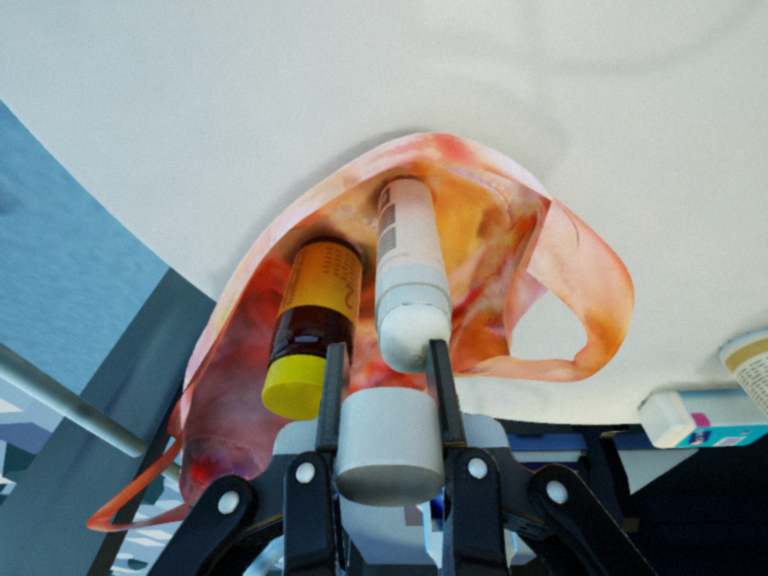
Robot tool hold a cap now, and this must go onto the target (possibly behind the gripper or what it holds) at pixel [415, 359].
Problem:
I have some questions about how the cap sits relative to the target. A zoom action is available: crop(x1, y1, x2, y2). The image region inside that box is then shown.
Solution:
crop(240, 300, 470, 530)
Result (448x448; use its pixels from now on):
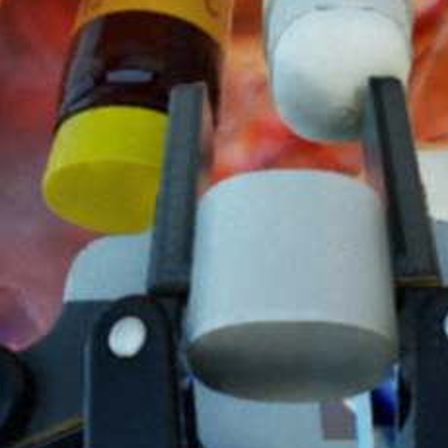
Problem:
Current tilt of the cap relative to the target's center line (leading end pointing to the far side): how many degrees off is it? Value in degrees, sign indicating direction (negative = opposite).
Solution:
-1
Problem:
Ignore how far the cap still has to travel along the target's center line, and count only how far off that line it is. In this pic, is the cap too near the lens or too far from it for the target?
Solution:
Too far
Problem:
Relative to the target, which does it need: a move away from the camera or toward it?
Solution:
toward
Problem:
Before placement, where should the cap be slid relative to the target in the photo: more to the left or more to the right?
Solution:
It should be slid more to the right.
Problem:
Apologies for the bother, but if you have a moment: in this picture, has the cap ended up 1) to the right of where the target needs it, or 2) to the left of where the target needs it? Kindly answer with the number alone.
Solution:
2
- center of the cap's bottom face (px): [290, 232]
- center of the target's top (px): [341, 115]
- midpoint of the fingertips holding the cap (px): [286, 105]
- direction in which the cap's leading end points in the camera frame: [0.00, -0.71, 0.70]
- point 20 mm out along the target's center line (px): [347, 214]
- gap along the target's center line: 22.1 mm
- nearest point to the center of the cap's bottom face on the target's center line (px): [348, 226]
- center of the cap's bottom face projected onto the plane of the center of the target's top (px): [290, 122]
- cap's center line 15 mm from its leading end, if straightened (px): [290, 326]
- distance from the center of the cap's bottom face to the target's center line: 10.0 mm
